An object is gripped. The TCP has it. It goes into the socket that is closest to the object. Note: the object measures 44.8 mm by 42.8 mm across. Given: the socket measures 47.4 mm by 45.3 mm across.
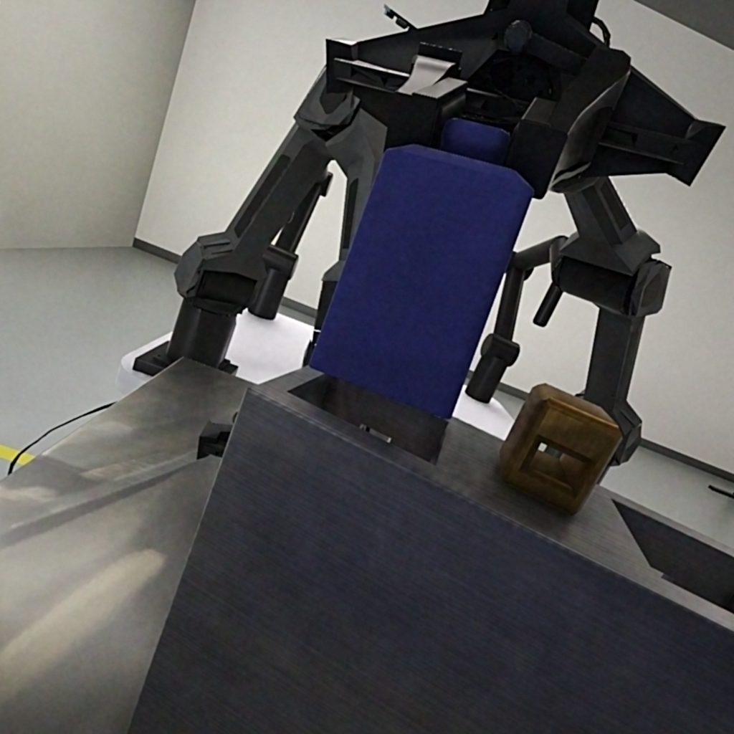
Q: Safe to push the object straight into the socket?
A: Not yet. Swing the object's tail end 3 deg right and 12 deg towards the camera, pivoting on its lower end. Then push it straight in.

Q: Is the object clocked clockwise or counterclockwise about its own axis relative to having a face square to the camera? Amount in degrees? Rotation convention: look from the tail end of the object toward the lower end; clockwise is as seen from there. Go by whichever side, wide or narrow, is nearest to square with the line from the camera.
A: 8 deg clockwise
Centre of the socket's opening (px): (377, 408)
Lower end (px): (386, 391)
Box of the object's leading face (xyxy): [304, 365, 452, 421]
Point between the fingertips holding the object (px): (468, 146)
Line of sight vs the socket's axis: 72 deg
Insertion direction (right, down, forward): [-0.37, 0.90, 0.24]
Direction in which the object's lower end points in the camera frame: [-0.34, 0.94, 0.03]
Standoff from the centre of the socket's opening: 6 mm
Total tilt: 13 deg
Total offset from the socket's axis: 1 mm
